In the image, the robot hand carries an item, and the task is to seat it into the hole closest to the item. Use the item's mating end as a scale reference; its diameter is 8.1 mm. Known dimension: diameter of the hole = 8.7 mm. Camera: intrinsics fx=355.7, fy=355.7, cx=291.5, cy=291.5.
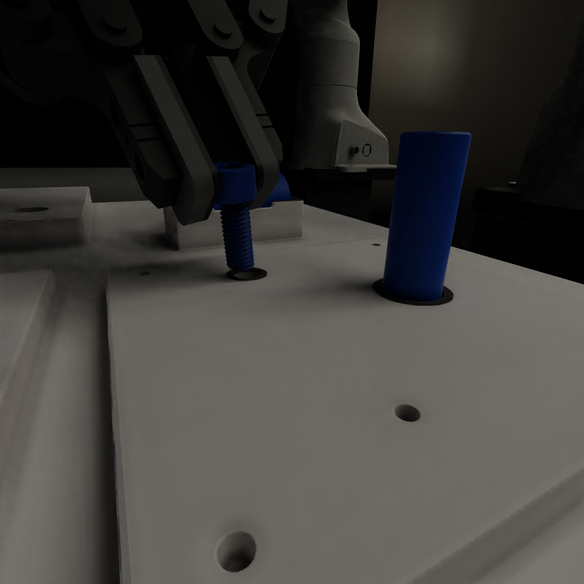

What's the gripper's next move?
Tilt the item's upper end 3 degrees to the right and 9 degrees away from the viewer, pivoting on its lower end. Shift the item 1.8 mm to the right and 2.8 mm away from the viewer. Then guide it straight in.
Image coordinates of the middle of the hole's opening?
(247, 273)
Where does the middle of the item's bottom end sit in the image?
(240, 264)
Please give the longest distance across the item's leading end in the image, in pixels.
27
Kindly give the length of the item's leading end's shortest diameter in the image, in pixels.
12
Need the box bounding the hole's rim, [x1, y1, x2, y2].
[232, 269, 261, 278]
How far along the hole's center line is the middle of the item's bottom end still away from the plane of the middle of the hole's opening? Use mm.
3.8 mm
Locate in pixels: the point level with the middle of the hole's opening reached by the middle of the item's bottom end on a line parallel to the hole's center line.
(241, 276)
